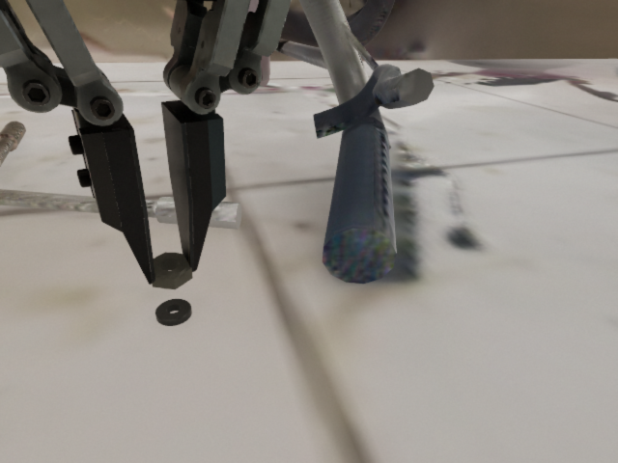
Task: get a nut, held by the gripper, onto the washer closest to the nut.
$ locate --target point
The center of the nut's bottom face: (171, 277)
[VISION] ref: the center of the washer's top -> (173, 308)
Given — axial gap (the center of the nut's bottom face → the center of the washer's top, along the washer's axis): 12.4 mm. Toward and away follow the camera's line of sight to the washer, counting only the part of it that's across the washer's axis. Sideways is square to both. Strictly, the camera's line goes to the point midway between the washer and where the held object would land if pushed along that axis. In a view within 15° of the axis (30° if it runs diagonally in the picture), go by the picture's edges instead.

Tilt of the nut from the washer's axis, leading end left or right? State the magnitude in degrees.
left, 1°

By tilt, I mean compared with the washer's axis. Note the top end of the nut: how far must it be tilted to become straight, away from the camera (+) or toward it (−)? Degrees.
7°

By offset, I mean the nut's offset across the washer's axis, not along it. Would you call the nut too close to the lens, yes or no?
No
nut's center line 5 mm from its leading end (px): (169, 266)
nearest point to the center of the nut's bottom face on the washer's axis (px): (169, 281)
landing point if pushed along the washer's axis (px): (175, 303)
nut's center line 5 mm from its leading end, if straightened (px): (169, 265)
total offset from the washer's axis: 3 mm
